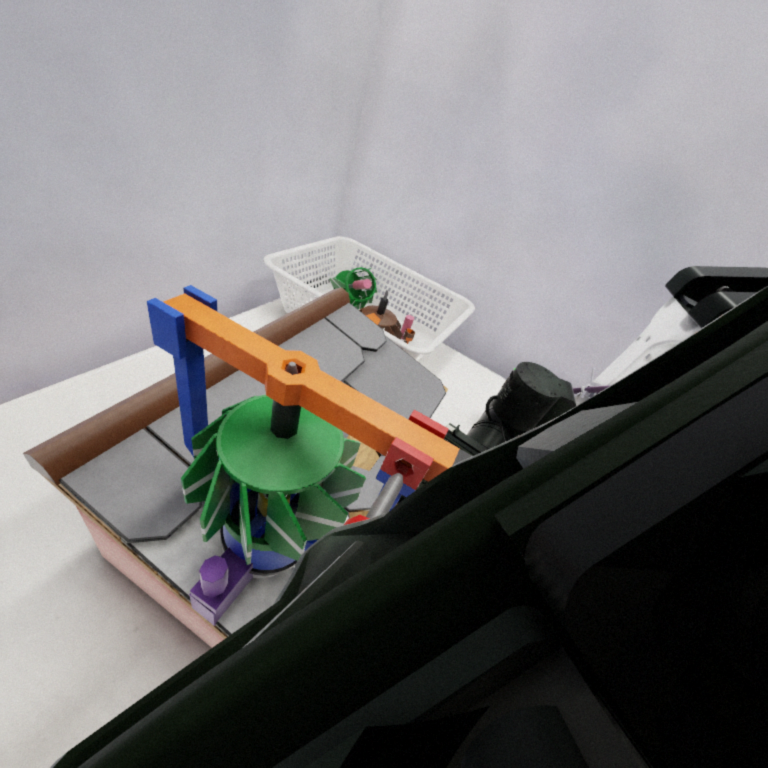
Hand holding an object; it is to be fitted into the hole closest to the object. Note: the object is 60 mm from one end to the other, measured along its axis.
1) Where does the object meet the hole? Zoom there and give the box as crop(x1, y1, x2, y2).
crop(340, 430, 460, 550)
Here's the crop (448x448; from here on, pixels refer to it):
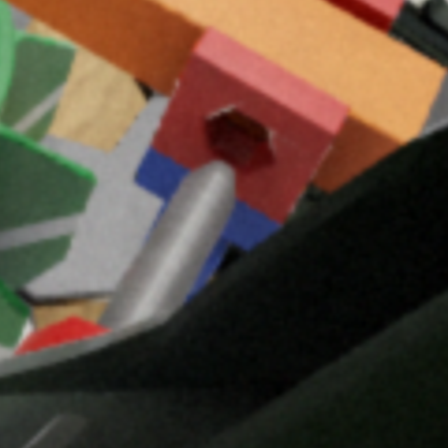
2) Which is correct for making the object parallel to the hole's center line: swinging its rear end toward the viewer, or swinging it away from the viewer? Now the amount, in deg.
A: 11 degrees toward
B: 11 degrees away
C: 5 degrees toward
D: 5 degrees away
B
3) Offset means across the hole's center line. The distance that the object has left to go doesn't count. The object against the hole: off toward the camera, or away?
toward the camera
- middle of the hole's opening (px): (238, 140)
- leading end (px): (220, 172)
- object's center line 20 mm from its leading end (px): (150, 295)
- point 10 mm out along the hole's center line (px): (201, 203)
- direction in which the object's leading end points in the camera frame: [0.36, -0.36, 0.86]
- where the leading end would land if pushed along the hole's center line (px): (249, 123)
